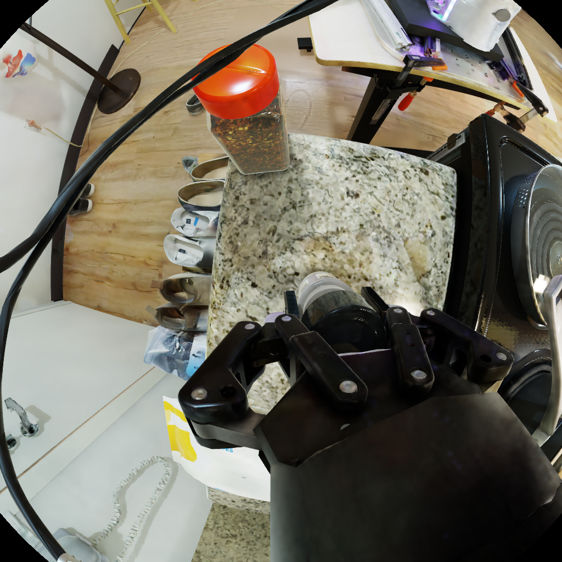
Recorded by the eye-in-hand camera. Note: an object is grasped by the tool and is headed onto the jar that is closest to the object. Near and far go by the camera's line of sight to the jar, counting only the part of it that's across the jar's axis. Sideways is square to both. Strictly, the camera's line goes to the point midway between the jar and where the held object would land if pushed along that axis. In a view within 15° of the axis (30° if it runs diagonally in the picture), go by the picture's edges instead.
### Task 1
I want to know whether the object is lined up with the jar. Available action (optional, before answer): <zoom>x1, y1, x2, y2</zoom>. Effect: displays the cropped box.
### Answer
<zoom>260, 260, 410, 410</zoom>
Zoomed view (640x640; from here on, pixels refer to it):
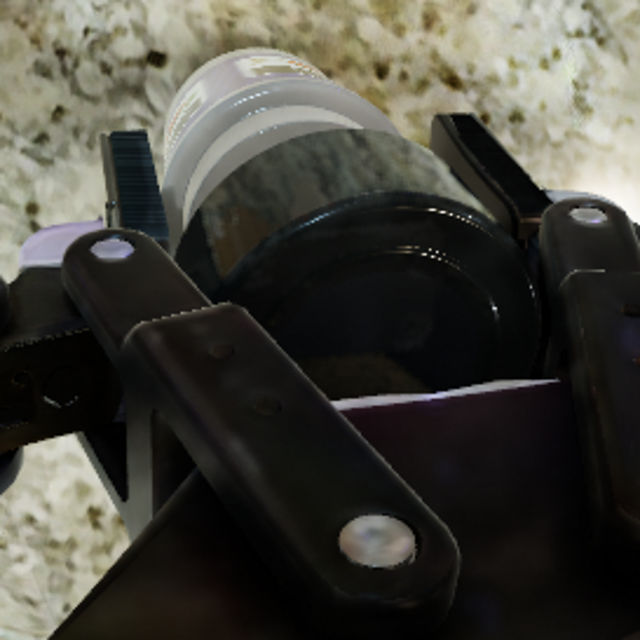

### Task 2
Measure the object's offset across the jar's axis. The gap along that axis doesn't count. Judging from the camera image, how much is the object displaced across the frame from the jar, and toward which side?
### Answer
0.6 mm toward the right

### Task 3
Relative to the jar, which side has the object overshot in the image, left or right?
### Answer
Right

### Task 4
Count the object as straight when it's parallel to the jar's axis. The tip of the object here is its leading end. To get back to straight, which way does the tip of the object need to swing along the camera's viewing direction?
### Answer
Away from the camera

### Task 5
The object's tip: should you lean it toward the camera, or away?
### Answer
away

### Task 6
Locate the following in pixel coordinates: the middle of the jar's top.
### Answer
(307, 242)

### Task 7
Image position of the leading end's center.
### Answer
(332, 282)

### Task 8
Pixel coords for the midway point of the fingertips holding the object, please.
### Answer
(287, 174)

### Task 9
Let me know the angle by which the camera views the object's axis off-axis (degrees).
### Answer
32°

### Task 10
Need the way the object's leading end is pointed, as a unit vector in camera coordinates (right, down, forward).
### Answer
[-0.04, -0.31, 0.95]

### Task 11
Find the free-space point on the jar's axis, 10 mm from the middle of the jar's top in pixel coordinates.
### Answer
(315, 259)

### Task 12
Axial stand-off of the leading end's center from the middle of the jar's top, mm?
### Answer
23.1 mm

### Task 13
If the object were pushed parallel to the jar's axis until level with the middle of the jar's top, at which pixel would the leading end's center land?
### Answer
(311, 241)

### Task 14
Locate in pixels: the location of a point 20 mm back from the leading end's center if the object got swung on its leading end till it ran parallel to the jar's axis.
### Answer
(356, 329)
